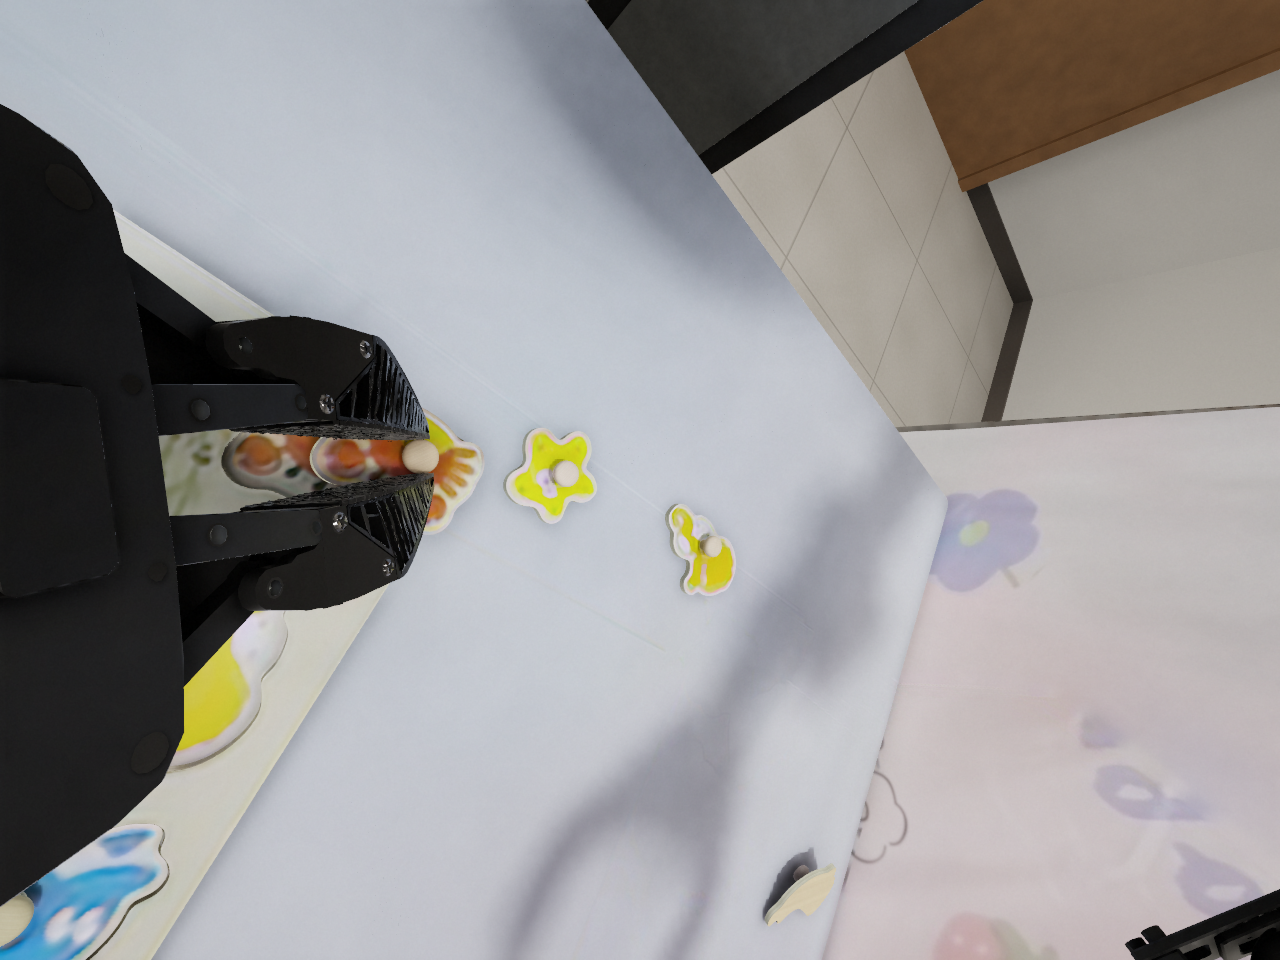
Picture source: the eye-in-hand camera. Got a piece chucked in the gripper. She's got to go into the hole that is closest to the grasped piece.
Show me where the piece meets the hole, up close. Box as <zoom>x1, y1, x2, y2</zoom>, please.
<zoom>20, 200, 610, 790</zoom>
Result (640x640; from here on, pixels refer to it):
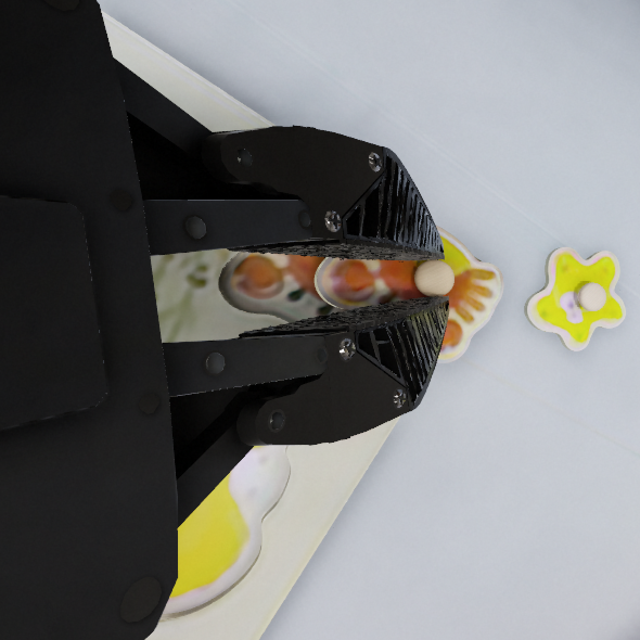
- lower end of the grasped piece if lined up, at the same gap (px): [339, 283]
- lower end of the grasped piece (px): [416, 282]
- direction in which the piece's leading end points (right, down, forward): [-0.69, -0.02, 0.72]

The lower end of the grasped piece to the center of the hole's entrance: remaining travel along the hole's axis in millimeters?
Hard to tell when looking along the axis: probably 0 to 19 mm. A look from the side would settle it.
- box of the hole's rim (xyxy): [220, 193, 432, 365]

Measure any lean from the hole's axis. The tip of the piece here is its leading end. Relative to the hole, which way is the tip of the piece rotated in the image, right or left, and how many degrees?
Left, 7 degrees

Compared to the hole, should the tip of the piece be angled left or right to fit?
Right.
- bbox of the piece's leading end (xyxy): [314, 194, 499, 361]
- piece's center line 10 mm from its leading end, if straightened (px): [423, 282]
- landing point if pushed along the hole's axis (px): [409, 282]
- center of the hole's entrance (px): [335, 283]

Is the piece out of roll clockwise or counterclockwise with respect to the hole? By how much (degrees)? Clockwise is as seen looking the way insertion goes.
0 degrees
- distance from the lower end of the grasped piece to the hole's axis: 24 mm
